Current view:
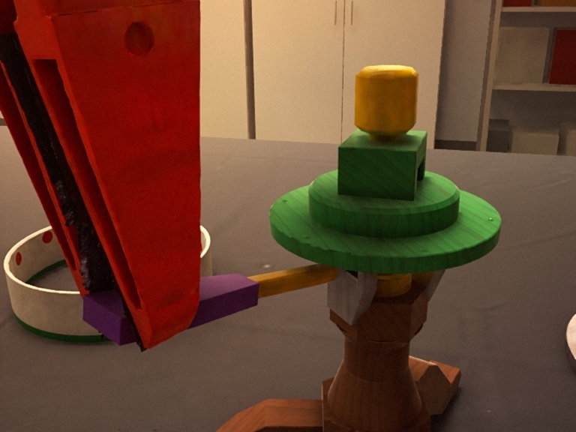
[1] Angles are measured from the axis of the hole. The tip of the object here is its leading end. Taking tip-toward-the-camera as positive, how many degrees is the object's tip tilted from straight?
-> -19 degrees
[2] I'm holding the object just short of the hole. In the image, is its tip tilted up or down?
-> Down
